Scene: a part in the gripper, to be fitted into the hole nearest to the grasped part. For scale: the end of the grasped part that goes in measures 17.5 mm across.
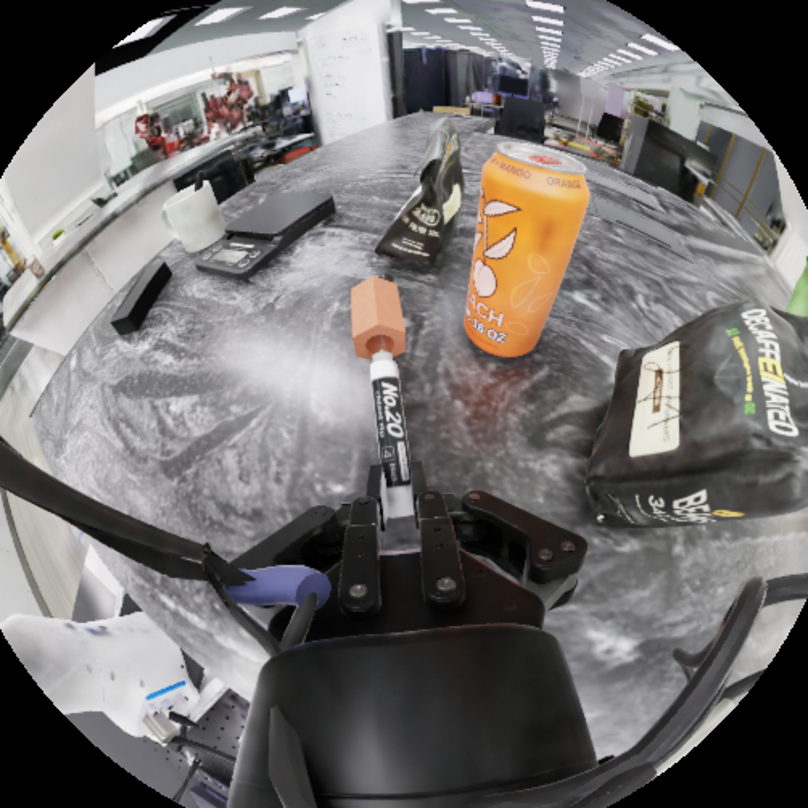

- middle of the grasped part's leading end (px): x=381, y=349
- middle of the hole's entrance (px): x=379, y=344
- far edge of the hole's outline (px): x=380, y=354
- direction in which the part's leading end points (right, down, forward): [-0.12, -0.97, 0.22]
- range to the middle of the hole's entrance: 20.2 cm
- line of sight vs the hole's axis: 48°
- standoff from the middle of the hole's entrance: 3.5 mm
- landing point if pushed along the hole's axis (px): x=381, y=345
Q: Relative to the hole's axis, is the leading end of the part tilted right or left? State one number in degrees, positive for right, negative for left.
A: -1
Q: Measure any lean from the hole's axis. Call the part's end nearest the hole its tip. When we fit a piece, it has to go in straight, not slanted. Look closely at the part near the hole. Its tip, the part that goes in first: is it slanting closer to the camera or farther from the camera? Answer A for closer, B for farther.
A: A
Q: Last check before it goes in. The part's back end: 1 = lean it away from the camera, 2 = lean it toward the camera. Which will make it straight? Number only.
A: 2
